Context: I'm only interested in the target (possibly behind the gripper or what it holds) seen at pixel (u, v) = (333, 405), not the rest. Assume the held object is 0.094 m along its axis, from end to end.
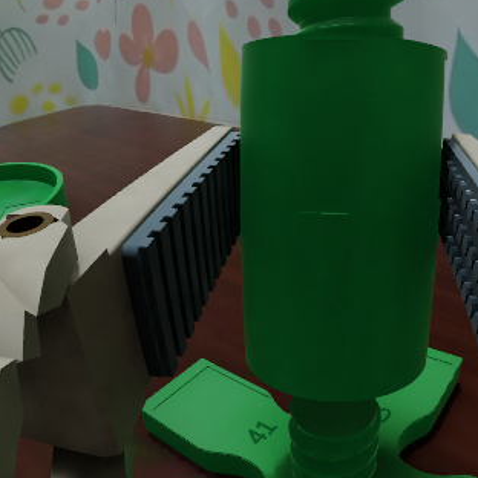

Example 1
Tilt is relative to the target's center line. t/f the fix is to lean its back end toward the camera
true

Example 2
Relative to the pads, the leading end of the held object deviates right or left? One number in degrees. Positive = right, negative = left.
0

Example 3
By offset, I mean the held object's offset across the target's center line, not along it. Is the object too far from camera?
Yes

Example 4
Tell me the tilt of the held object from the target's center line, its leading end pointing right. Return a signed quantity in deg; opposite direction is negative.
-1
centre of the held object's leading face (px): x=336, y=351
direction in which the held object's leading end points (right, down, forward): [-0.03, 0.97, 0.22]
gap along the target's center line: 15.5 mm
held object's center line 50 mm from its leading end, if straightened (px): x=338, y=139
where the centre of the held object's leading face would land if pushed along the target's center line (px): x=335, y=398
